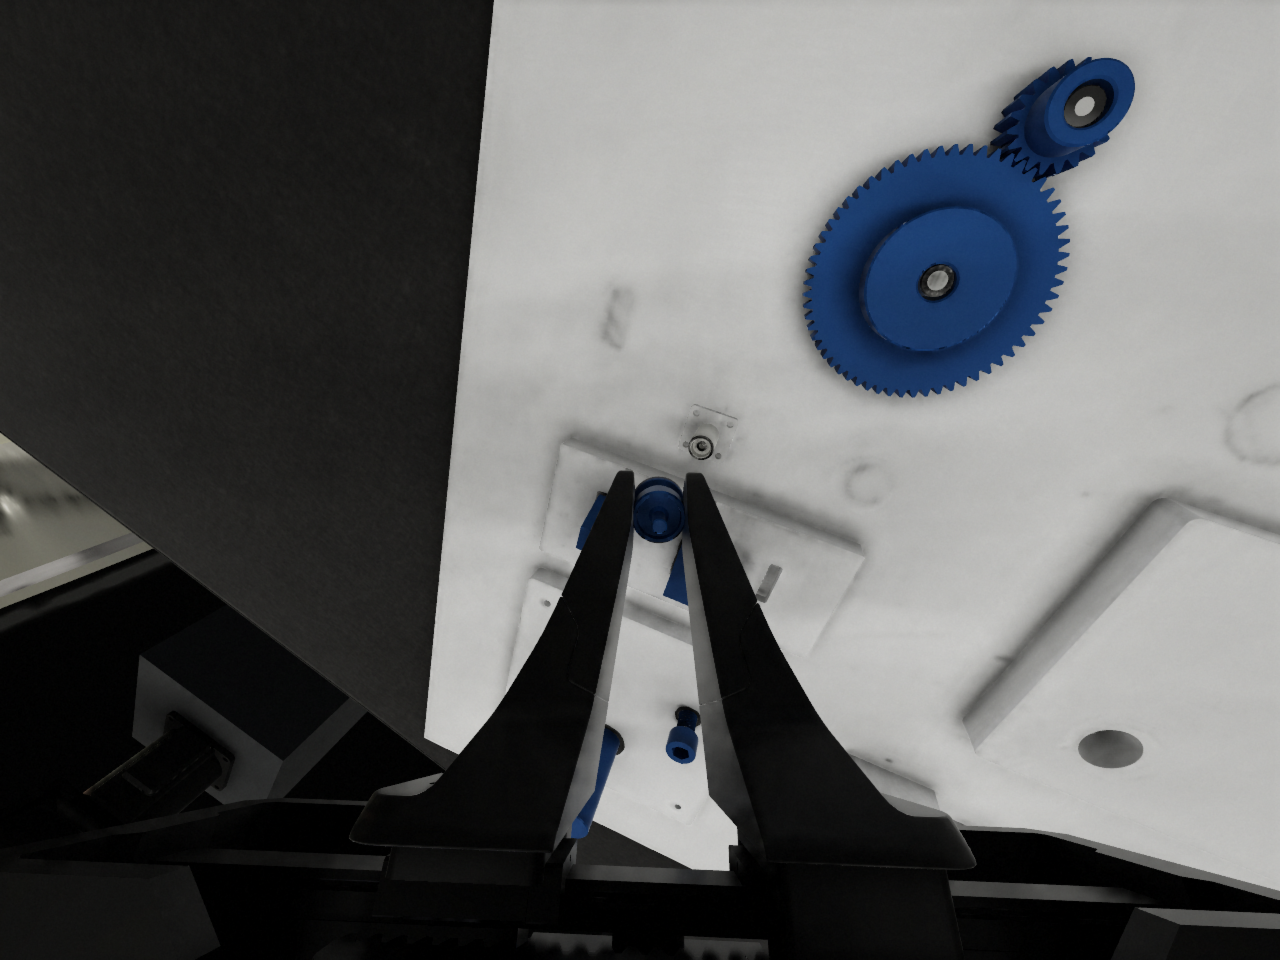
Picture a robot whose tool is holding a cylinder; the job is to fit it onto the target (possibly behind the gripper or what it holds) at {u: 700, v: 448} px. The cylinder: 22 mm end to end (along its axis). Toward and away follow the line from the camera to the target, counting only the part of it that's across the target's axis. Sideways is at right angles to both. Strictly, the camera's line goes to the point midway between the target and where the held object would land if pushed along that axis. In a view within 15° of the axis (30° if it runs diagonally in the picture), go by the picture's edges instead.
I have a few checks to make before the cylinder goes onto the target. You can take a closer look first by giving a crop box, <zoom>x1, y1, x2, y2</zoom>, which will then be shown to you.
<zoom>550, 390, 760, 600</zoom>
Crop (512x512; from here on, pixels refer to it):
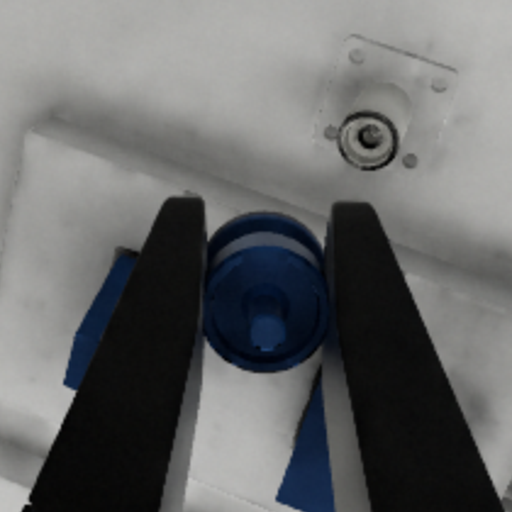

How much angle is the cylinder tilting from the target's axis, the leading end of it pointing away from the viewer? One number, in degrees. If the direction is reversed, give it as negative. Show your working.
Leading end at [263, 273]
20 mm back along its center line: [266, 327]
If it were straight, that would be at [214, 358]
The difference has a component of 47.1 px toward the viewer
At about 8.92 px/mm, that's 47.1 / 8.92 = 5.3 mm
Its rear end leans asin(5.3 / 20) = 15° that way, so its leading end points away from the viewer
So: +15

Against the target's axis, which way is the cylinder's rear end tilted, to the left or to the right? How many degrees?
8° right

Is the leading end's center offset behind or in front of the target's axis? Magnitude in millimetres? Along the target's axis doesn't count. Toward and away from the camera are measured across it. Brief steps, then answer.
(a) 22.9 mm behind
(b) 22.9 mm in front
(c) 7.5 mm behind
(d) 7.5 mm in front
Leading end at [263, 273], target at [367, 142]
Gap along the axis ≈ 32.6 mm
Pushed straight on, it lands at [319, 175]
Its miss has a component of 52.0 px away from the viewer
Scale that way ≈ 6.91 px/mm
Offset = 52.0 / 6.91 = 7.5 mm
So: c

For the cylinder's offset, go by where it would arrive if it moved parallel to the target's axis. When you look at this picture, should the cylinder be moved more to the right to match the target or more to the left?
right

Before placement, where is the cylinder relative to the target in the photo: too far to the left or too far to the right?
It's too far to the left.
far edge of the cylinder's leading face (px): [236, 329]
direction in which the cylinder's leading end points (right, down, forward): [0.03, -0.21, 0.98]
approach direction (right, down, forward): [0.27, -0.37, 0.89]
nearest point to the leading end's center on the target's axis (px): [320, 234]
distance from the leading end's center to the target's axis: 8.3 mm
